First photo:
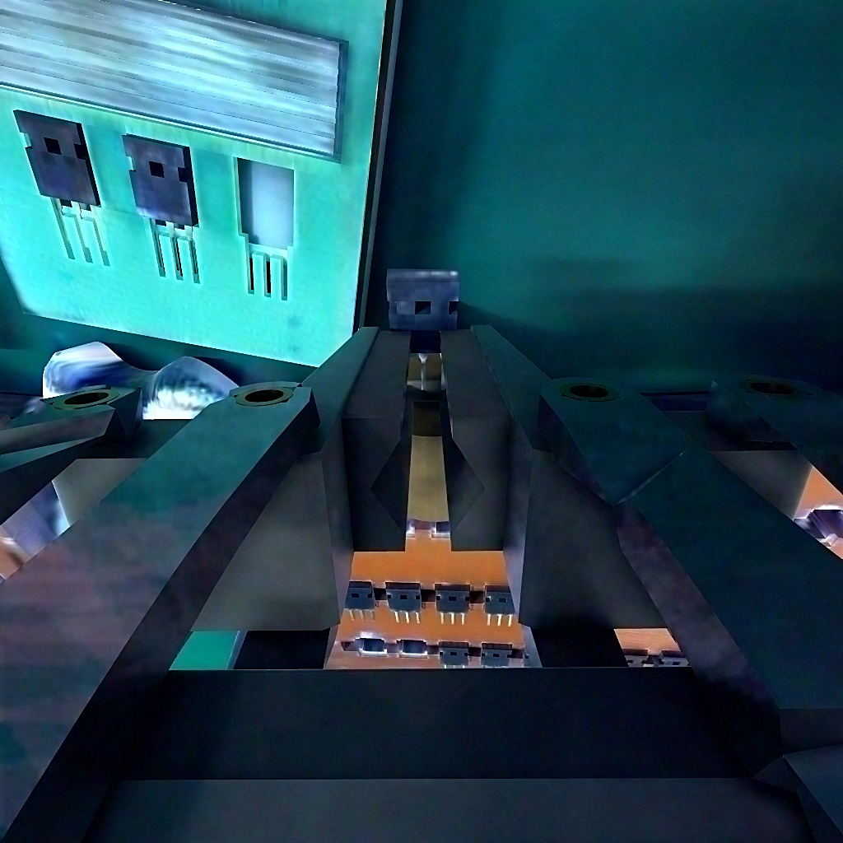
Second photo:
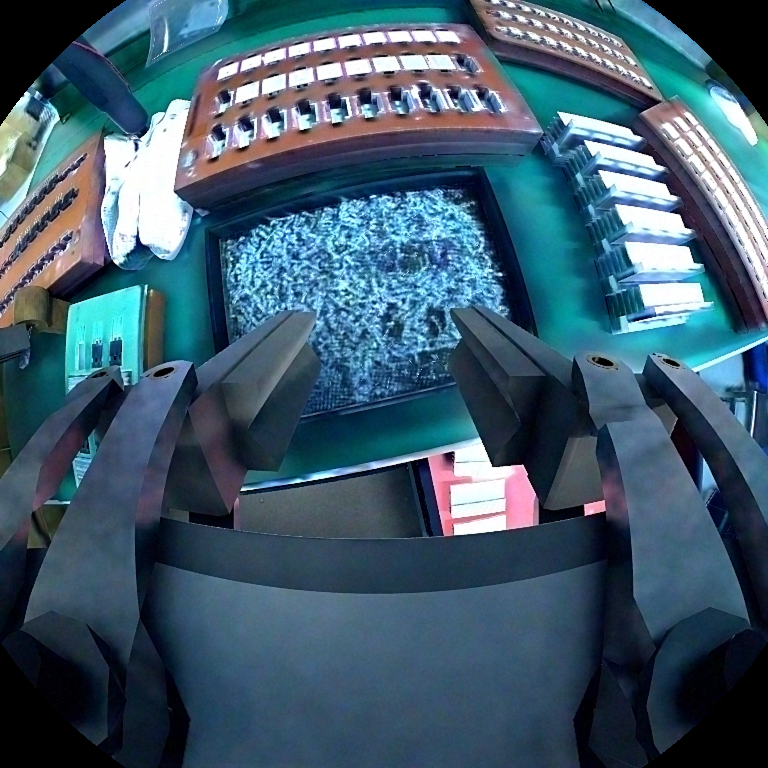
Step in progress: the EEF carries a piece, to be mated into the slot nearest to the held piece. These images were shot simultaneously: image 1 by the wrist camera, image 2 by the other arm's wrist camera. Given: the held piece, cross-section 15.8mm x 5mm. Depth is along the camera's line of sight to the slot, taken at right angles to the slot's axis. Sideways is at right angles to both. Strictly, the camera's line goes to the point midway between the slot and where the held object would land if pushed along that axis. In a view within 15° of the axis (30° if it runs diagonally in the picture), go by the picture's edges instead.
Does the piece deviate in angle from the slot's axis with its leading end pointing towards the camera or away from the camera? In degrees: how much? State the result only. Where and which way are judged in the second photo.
4° away

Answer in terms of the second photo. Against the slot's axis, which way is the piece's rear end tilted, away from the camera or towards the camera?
Towards

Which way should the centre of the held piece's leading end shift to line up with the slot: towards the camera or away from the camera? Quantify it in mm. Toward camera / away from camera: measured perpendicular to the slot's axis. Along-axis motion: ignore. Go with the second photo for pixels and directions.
3.9 mm away

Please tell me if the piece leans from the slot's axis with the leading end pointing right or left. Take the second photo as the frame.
Right

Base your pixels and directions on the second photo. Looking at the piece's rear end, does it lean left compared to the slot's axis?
Yes

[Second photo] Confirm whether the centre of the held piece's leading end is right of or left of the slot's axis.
Left
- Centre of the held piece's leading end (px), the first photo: (423, 389)
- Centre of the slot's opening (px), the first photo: (434, 390)
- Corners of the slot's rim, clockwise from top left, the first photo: (401, 381), (468, 382), (468, 400), (398, 399)
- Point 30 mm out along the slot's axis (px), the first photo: (431, 291)
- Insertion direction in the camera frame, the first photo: [0.04, 0.77, 0.63]
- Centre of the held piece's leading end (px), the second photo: (29, 328)
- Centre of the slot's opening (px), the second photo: (30, 327)
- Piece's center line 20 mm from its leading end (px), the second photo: (25, 348)
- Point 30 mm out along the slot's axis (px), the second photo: (31, 358)
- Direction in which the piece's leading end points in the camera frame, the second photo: [-0.21, -0.96, 0.20]
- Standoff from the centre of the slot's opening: 2.7 mm
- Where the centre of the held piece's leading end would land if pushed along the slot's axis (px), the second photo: (29, 326)
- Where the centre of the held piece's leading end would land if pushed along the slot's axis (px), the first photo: (423, 397)

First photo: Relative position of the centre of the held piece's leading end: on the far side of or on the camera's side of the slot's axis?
Camera's side

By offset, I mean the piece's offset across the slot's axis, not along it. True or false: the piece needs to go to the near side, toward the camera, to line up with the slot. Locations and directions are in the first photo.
False

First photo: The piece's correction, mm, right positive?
3.0 mm

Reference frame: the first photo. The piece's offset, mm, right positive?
-3.0 mm
